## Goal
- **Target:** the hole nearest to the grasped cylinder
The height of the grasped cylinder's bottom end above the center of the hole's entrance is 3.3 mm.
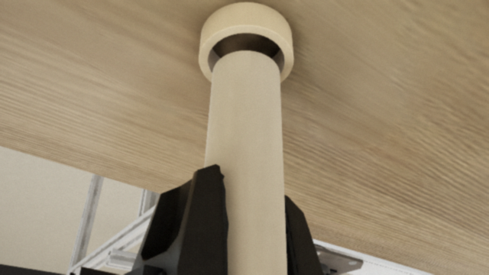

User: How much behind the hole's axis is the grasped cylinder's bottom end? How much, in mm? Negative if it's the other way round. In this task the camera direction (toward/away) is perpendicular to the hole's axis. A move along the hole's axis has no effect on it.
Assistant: 3.7
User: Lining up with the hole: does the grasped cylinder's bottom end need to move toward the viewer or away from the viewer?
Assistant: toward
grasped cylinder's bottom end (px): (246, 74)
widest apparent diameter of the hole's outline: 76 px
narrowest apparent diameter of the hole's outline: 55 px
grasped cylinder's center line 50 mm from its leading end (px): (243, 177)
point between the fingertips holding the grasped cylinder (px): (234, 192)
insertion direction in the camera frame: [0.01, -0.83, 0.56]
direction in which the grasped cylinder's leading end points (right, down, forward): [0.02, -0.83, 0.56]
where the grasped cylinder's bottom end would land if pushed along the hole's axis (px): (246, 69)
